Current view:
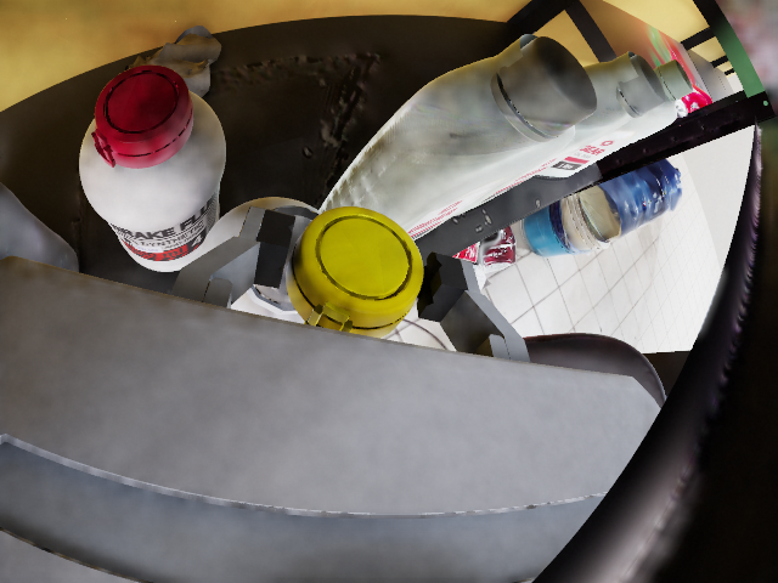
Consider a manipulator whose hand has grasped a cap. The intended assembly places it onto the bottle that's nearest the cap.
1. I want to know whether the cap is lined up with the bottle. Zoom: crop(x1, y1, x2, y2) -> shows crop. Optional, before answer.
crop(200, 140, 480, 420)
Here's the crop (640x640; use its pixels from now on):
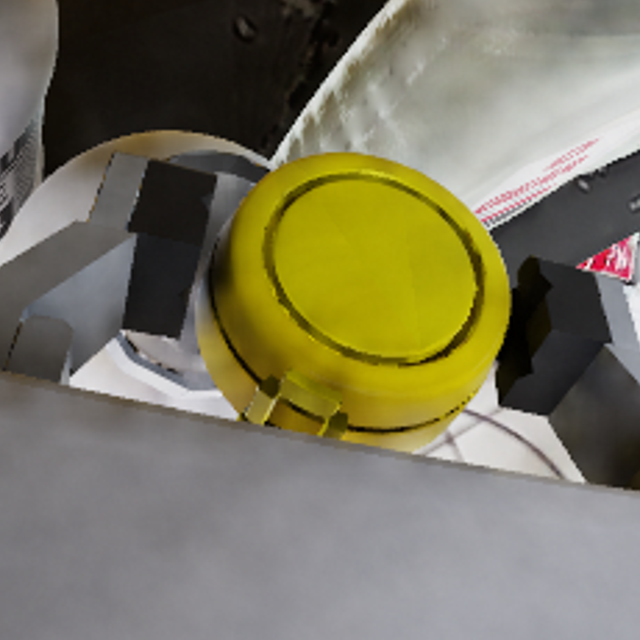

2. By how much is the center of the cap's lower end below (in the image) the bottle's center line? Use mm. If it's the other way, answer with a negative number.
+13

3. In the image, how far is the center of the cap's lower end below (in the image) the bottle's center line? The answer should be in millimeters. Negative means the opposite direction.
+13

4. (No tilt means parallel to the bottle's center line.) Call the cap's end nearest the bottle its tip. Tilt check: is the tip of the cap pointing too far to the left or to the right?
right

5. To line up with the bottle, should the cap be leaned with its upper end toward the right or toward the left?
Its upper end should be leaned toward the right.

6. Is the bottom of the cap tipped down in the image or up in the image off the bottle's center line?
Down
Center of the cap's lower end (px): [337, 334]
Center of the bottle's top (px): [217, 262]
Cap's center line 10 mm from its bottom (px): [356, 299]
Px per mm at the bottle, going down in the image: 6.0
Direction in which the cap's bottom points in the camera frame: [-0.36, 0.48, 0.80]
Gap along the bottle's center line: 14 mm
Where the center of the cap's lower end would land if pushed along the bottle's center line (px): [307, 347]
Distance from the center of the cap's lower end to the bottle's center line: 20 mm
